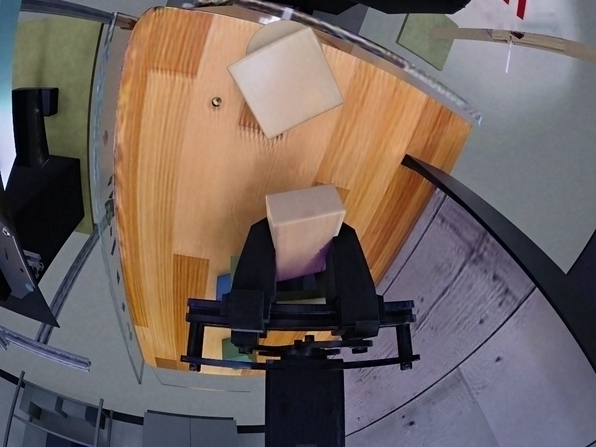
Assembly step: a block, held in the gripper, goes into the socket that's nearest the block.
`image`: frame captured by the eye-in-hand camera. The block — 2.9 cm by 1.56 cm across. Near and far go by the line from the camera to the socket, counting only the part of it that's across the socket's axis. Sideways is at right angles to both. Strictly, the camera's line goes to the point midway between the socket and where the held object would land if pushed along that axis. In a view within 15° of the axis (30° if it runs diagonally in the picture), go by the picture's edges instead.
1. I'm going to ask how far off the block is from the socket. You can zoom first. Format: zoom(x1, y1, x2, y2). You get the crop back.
zoom(240, 160, 390, 310)
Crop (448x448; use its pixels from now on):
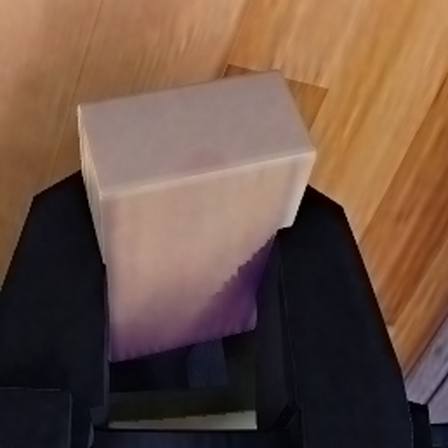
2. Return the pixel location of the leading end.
[173, 312]
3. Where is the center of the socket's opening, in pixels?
[149, 349]
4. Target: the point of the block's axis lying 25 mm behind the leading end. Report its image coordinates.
[180, 253]
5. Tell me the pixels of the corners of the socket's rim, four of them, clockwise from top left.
[70, 313], [216, 306], [228, 384], [77, 394]
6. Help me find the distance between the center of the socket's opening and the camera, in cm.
15.7 cm
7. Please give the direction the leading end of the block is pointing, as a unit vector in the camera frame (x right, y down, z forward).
[-0.05, 0.54, 0.84]
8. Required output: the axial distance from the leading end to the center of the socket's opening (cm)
0.71
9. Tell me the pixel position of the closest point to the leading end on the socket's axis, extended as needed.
[155, 338]
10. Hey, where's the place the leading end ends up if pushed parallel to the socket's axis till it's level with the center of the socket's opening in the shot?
[167, 325]
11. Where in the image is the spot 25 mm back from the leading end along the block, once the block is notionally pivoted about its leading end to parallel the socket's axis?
[199, 259]
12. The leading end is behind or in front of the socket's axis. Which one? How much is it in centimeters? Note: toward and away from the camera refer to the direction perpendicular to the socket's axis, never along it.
0.65 cm behind
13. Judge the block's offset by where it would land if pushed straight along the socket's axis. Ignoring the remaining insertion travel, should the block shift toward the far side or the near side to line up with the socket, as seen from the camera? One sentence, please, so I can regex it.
It should shift toward the near side.
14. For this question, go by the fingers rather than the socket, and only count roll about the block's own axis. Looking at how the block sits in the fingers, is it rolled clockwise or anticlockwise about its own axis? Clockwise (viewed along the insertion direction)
Anticlockwise
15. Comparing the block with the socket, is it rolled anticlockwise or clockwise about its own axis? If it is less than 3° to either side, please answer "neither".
Anticlockwise
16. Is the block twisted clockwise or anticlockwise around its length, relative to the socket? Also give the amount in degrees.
8° anticlockwise
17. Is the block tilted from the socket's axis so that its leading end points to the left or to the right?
Right
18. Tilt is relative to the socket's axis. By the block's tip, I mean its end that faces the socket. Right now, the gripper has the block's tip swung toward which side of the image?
Right
